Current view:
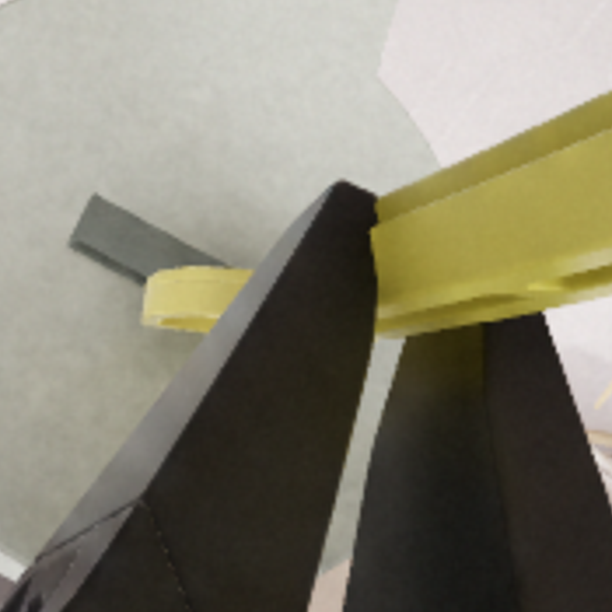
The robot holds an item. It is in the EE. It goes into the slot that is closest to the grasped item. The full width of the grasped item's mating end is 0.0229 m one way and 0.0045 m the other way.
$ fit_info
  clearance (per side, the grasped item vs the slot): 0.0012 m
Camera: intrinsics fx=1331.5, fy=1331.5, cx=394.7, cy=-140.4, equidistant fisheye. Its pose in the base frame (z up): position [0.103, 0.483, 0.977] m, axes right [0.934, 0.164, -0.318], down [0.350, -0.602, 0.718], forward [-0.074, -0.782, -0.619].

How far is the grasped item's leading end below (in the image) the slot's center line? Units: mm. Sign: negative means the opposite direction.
4.9

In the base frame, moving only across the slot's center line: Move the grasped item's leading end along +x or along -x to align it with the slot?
-x

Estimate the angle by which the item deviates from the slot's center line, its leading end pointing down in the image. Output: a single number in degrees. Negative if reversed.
-6.4

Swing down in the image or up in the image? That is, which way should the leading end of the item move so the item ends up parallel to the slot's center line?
down

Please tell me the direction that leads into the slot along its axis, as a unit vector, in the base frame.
[-0.28, -0.96, 0.00]

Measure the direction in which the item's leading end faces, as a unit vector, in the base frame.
[-0.28, -0.95, -0.12]

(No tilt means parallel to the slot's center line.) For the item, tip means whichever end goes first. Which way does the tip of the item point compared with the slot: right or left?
Right

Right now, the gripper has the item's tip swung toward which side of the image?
Right

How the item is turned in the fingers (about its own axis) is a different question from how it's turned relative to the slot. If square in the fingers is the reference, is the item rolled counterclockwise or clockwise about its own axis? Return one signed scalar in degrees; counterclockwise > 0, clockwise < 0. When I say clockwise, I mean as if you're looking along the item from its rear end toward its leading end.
14.3

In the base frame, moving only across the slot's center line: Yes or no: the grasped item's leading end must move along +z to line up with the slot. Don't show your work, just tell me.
no

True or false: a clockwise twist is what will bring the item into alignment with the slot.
True

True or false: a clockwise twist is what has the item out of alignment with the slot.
False
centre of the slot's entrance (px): (182, 274)
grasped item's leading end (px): (234, 319)
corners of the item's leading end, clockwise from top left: (143, 283), (326, 313), (322, 352), (138, 325)
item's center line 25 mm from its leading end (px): (309, 298)
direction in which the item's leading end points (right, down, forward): [-0.38, 0.39, 0.84]
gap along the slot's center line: 2.2 mm
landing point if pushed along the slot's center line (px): (227, 323)
